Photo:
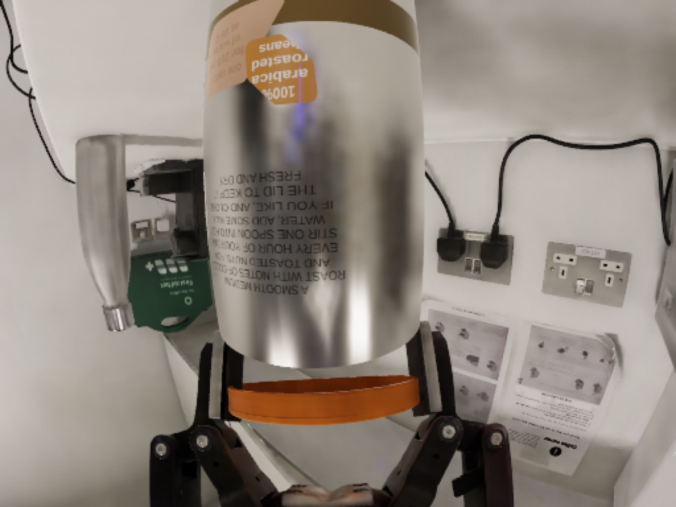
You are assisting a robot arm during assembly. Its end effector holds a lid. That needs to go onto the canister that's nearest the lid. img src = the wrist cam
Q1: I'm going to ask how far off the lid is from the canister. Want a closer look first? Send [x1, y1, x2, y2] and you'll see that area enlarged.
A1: [160, 137, 530, 507]
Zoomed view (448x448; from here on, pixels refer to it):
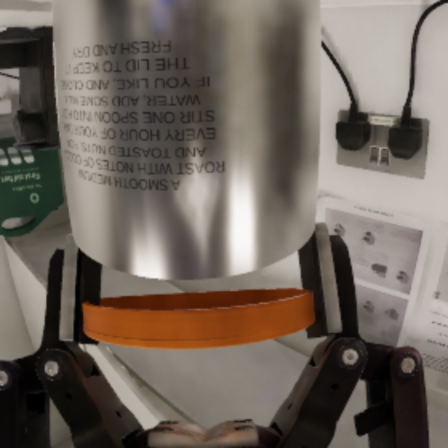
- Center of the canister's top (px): (193, 215)
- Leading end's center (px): (197, 298)
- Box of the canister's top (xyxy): [72, 178, 315, 279]
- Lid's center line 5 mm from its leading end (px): (198, 312)
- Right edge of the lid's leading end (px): (308, 288)
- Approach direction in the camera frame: [-0.02, -0.98, -0.21]
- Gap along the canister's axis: 31 mm
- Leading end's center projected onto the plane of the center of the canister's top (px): (193, 214)
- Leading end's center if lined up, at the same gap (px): (197, 299)
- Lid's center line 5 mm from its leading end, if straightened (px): (198, 310)
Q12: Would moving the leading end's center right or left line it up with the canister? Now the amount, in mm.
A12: 0 mm
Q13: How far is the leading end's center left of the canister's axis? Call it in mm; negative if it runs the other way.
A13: 0
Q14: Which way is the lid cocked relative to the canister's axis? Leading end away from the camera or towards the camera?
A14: Away
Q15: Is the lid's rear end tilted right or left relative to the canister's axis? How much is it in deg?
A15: 0°
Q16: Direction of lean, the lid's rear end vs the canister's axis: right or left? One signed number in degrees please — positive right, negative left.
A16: 0
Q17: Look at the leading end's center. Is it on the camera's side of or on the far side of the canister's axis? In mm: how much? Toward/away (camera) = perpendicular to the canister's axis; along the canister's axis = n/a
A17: 1 mm to the far side
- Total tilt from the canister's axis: 31°
